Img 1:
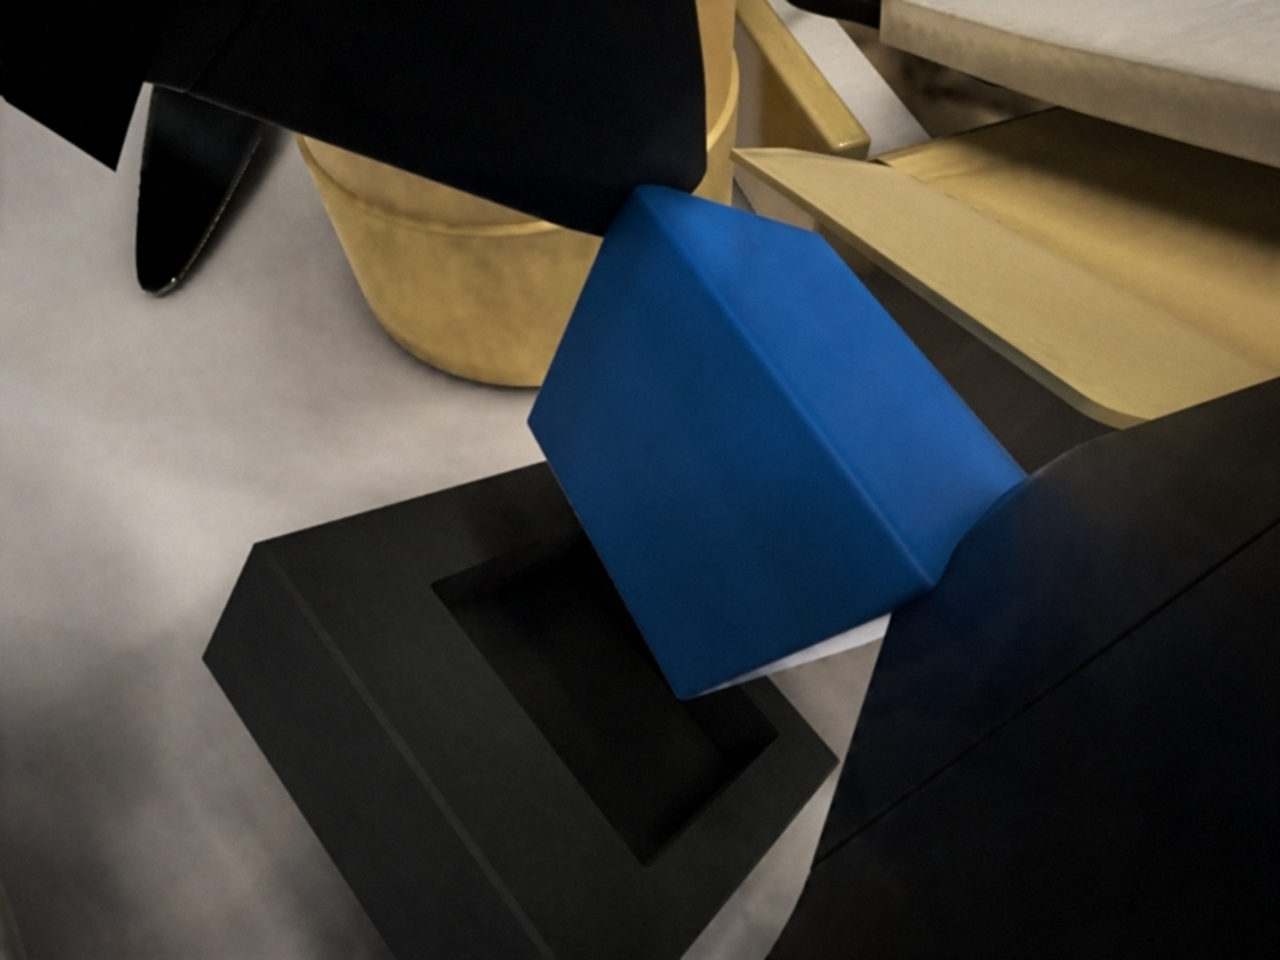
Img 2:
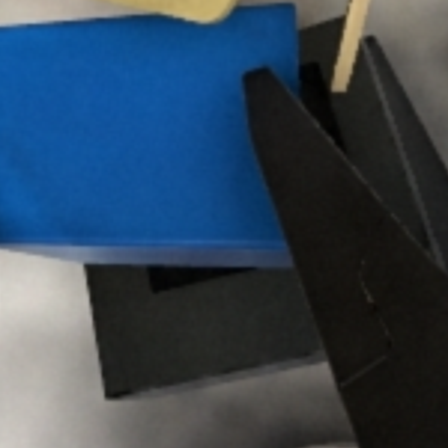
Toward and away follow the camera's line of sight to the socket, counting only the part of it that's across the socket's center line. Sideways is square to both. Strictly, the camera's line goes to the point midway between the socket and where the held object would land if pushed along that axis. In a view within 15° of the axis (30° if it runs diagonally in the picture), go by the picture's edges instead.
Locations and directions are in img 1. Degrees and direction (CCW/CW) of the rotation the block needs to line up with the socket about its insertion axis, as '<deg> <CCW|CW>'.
14.1 CCW
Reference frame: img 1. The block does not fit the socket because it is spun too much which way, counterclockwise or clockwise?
clockwise
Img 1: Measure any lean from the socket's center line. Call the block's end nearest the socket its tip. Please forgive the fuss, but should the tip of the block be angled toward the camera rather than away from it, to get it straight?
Yes
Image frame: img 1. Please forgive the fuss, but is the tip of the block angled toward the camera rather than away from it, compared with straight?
No
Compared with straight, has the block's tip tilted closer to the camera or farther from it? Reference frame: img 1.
Farther from the camera.
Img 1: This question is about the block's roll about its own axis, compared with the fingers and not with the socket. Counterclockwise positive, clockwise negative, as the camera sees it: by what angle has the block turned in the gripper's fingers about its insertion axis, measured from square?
-15.2°
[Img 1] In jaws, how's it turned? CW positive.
+15.2°
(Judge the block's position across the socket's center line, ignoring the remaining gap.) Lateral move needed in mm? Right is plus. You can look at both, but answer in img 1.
3.1 mm
